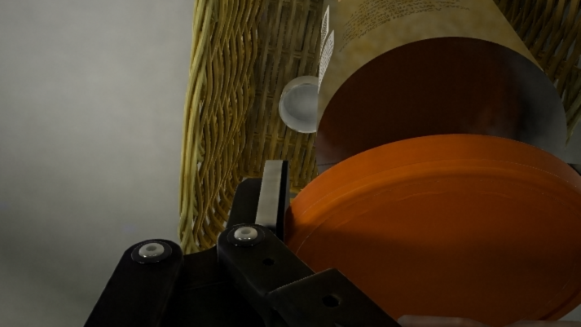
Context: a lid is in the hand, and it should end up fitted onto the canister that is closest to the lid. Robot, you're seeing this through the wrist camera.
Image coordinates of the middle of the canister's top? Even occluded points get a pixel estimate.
x=436, y=151
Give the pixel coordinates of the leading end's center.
x=429, y=246
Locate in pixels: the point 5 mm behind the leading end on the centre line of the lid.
x=432, y=263
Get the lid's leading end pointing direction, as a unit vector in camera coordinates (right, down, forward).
[0.04, -0.69, 0.72]
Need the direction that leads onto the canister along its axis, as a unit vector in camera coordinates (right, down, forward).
[0.10, -0.54, 0.84]
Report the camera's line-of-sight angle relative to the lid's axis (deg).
54.3°
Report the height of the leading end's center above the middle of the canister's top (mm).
37.4 mm
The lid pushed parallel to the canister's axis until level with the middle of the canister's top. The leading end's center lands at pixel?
x=412, y=162
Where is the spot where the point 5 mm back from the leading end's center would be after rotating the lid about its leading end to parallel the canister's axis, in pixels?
x=432, y=260
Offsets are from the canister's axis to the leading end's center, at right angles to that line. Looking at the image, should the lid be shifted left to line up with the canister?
No
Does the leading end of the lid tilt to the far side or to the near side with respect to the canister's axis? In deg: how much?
Near side, 11.6°
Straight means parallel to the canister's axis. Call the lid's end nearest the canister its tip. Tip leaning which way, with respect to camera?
Toward the camera.
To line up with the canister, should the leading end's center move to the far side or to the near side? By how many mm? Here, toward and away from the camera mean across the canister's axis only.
Near side, 2.0 mm
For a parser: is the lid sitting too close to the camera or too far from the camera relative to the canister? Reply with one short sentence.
It is too far from the camera.
